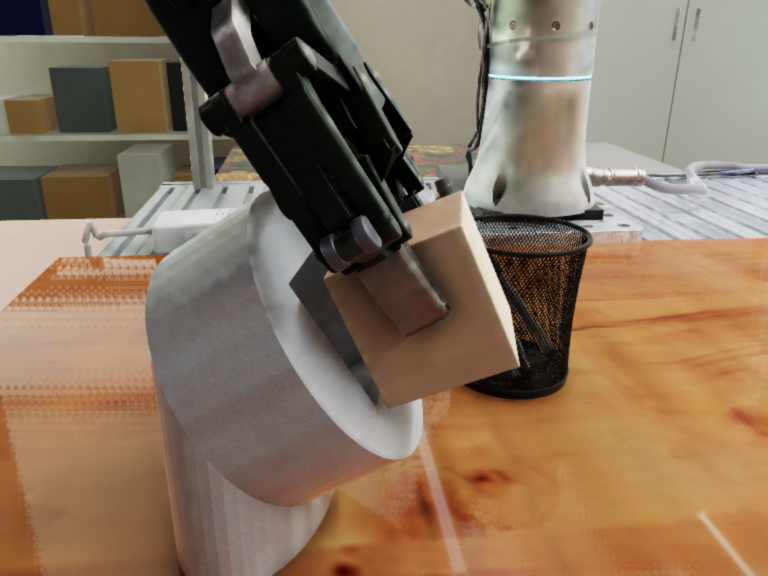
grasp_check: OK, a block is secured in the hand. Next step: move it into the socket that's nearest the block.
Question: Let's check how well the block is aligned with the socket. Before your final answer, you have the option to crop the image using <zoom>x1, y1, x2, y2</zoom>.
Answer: <zoom>270, 130, 570, 430</zoom>
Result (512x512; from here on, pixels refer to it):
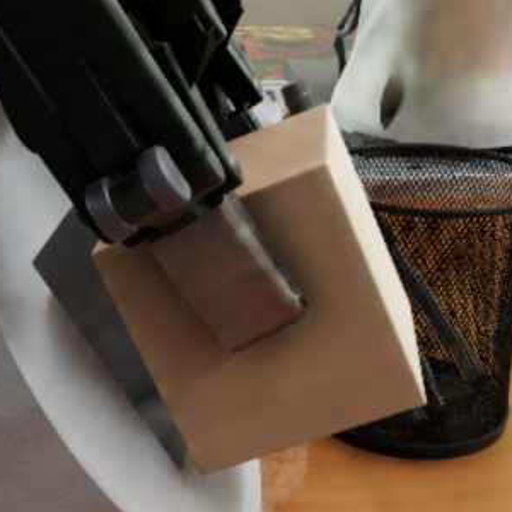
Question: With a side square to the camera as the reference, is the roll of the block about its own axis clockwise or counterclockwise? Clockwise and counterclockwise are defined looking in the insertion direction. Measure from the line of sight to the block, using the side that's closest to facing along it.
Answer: counterclockwise
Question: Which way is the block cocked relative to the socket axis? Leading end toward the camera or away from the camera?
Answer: toward
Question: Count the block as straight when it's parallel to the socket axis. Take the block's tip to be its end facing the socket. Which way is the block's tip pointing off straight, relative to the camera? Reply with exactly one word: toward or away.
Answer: toward
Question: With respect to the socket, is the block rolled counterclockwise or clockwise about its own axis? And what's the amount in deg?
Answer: 0°
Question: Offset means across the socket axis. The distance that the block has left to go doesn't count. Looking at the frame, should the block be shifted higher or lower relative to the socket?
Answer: Higher
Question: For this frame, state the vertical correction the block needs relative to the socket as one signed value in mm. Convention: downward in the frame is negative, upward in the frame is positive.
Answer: +4.1 mm
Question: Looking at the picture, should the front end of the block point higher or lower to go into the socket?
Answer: lower
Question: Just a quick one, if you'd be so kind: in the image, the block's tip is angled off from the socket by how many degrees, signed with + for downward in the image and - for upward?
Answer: -8°
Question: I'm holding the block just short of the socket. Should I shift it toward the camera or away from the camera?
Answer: I should shift it away from the camera.
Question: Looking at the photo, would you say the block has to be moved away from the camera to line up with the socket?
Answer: Yes
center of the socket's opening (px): (130, 320)
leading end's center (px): (163, 320)
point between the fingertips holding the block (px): (293, 299)
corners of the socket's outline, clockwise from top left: (86, 186), (208, 366), (181, 473), (31, 262)
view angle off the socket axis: 68°
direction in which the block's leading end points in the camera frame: [-0.91, 0.34, 0.25]
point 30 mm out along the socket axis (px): (224, 268)
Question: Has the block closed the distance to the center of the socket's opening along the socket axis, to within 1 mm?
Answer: no
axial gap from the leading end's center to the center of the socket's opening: 9.7 mm
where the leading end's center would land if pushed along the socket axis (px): (133, 336)
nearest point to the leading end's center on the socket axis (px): (160, 304)
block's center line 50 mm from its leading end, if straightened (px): (329, 229)
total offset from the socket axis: 5.4 mm
